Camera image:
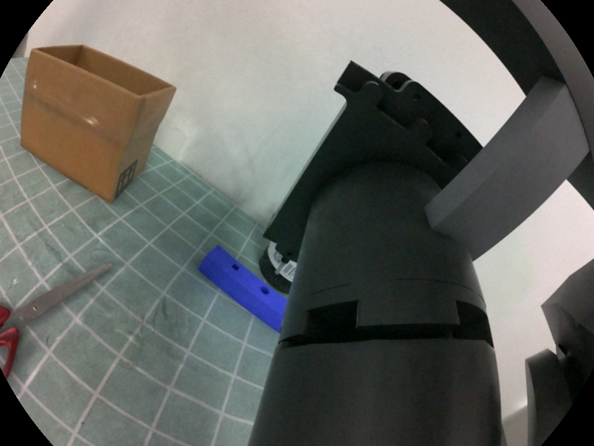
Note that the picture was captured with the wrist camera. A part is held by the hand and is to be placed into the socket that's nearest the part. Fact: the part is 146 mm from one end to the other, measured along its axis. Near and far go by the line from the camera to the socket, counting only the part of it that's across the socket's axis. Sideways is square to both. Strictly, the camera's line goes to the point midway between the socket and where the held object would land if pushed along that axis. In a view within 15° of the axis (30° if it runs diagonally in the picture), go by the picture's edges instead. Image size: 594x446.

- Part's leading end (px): (276, 273)
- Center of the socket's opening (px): (264, 290)
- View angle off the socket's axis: 47 deg
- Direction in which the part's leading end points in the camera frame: [-0.50, 0.81, 0.31]
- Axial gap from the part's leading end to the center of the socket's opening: 30.1 mm
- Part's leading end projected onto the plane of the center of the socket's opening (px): (261, 288)

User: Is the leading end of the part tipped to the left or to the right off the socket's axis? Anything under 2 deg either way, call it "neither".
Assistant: Right

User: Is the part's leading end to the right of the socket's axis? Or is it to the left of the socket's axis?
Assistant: Left

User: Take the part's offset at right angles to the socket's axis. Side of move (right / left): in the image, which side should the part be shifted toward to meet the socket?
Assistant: Right
